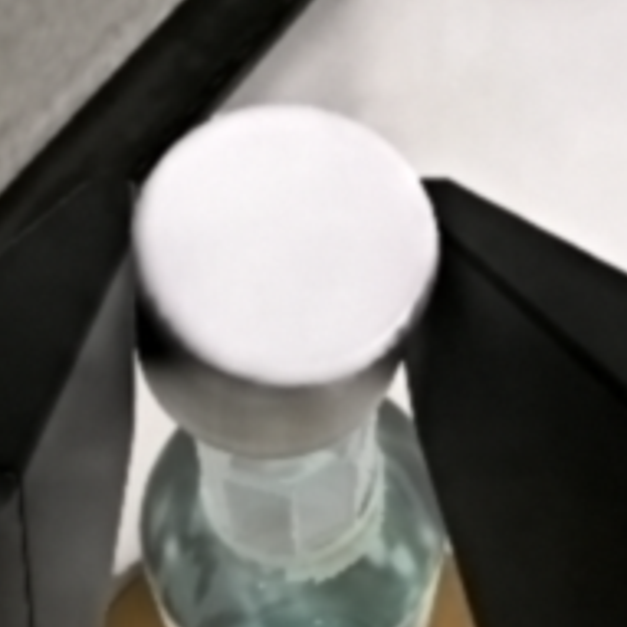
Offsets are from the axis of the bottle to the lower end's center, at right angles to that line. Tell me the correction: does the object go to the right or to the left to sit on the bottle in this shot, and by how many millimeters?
To the right, 0.8 millimeters

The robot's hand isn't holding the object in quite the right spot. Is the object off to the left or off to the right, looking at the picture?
It's off to the left.

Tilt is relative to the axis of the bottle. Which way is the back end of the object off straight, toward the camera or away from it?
Toward the camera, by 10.0°.

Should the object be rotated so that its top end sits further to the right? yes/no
no
